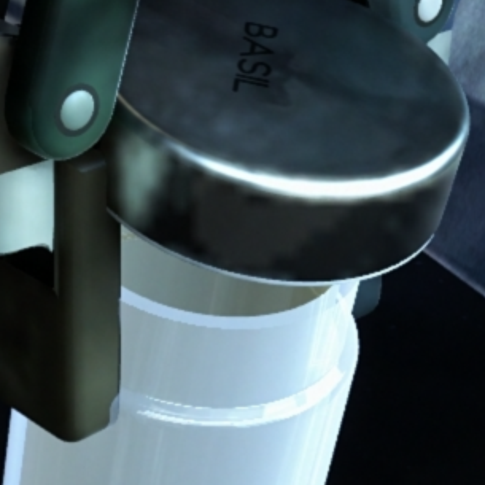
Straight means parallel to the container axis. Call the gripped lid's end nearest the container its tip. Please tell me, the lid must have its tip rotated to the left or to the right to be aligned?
To the right.

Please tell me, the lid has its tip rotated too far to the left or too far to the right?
Too far to the left.

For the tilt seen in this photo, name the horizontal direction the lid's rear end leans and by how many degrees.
Right, 2°

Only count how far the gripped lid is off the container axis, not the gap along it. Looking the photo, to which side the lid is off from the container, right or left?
Right

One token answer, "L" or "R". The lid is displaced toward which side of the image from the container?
R

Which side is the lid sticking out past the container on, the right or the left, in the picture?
right

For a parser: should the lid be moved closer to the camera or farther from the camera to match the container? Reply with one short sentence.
It should be moved farther from the camera.
